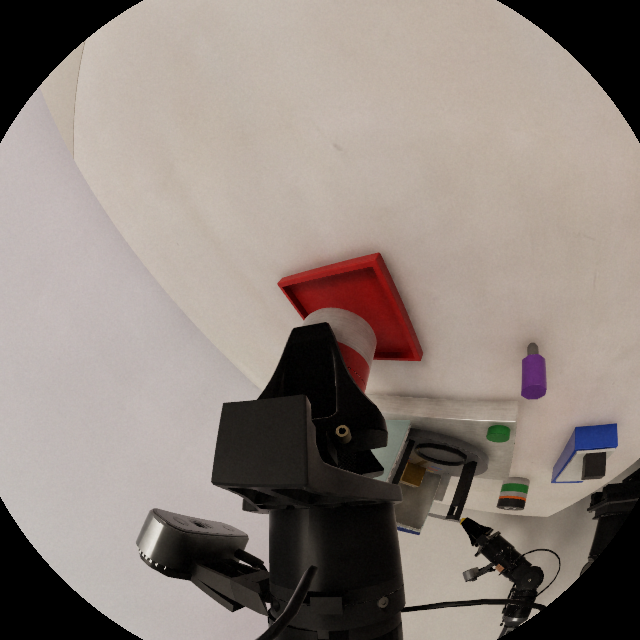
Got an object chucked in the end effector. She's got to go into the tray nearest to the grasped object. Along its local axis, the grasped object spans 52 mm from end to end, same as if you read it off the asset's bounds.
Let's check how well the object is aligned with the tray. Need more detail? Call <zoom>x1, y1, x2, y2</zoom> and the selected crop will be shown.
<zoom>190, 180, 470, 460</zoom>
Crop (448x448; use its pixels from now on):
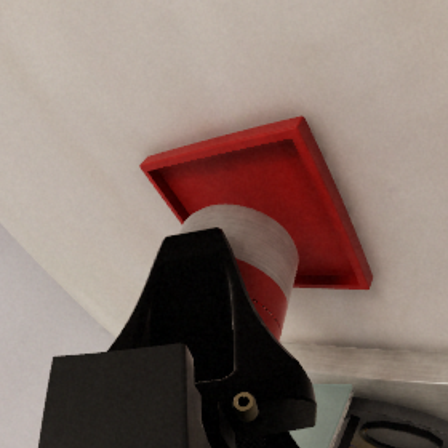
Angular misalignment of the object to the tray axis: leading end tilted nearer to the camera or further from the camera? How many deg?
further, 5.6°
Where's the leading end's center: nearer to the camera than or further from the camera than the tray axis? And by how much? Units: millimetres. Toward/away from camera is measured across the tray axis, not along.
nearer, 5.7 mm
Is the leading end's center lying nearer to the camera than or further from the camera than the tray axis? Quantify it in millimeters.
nearer, 5.7 mm
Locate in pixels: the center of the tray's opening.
(252, 227)
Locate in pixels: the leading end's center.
(239, 246)
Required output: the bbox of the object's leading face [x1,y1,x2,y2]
[184, 202, 297, 282]
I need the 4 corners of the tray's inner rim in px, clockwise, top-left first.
(146, 171), (292, 137), (360, 286), (227, 281)
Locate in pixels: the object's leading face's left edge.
(186, 222)
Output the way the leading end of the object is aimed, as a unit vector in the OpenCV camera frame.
[0.31, -0.70, 0.64]
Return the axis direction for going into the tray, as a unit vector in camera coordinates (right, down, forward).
[0.47, -0.69, 0.55]
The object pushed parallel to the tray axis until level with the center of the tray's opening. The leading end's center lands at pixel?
(255, 220)
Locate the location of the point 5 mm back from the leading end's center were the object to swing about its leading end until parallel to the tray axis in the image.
(234, 254)
